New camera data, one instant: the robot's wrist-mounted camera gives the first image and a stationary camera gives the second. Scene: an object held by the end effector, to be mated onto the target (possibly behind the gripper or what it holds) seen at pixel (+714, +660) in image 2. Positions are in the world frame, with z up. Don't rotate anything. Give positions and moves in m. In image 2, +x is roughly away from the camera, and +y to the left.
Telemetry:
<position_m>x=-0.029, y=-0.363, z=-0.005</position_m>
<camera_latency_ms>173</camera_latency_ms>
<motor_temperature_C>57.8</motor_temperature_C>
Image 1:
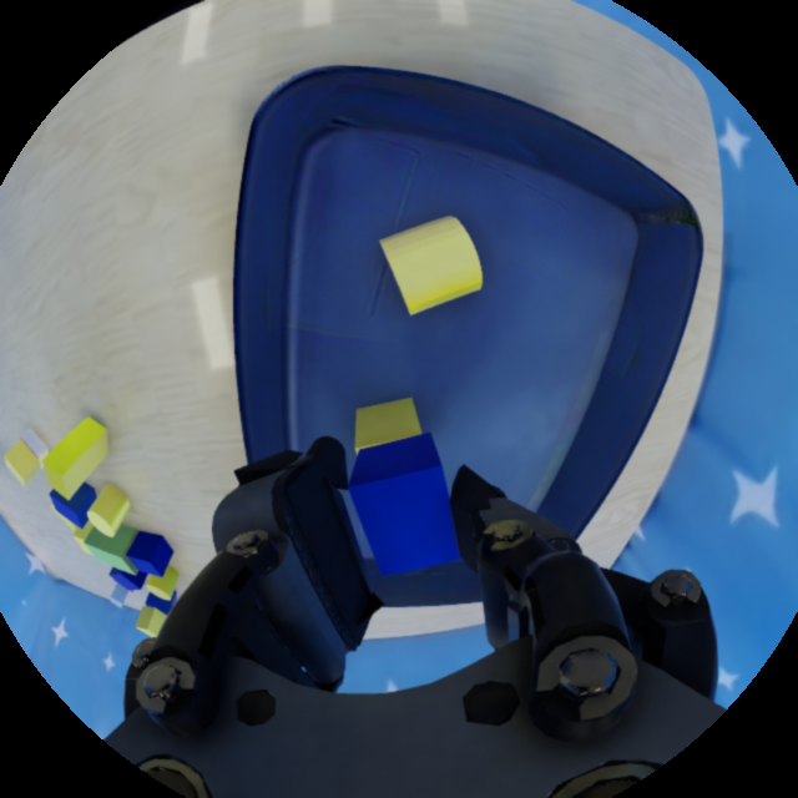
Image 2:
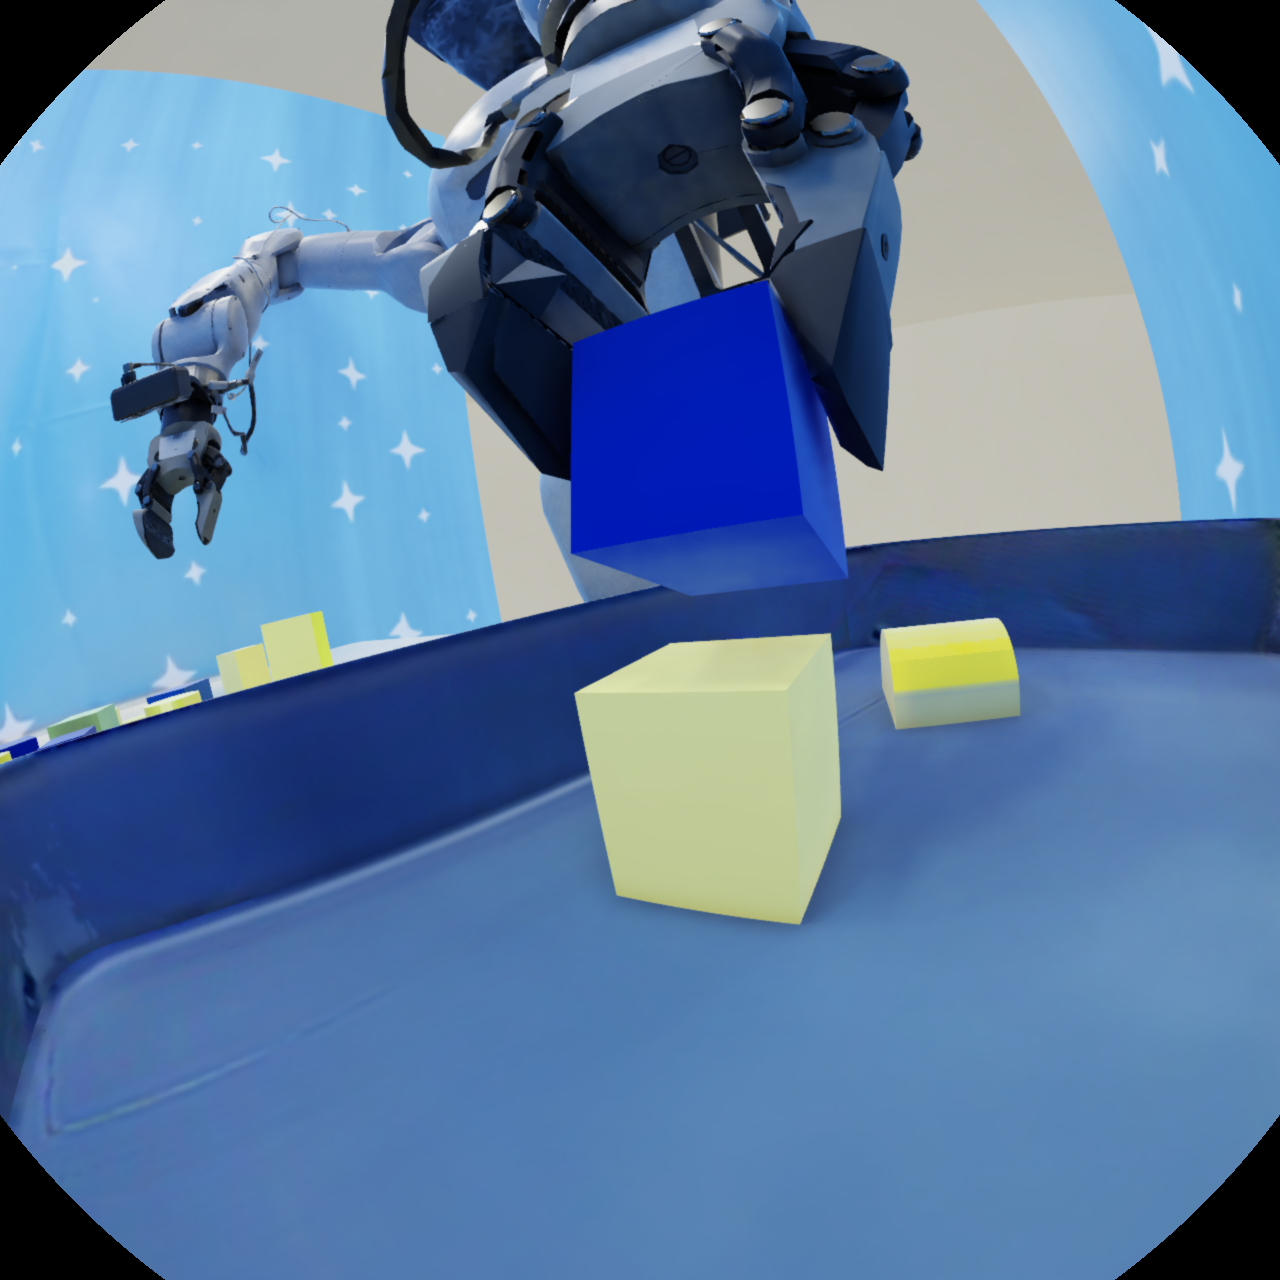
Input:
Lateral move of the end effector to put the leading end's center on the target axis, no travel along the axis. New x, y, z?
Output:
x=-0.029, y=-0.359, z=-0.005
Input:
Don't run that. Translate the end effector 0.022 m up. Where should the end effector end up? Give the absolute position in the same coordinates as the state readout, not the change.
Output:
x=-0.029, y=-0.363, z=0.017
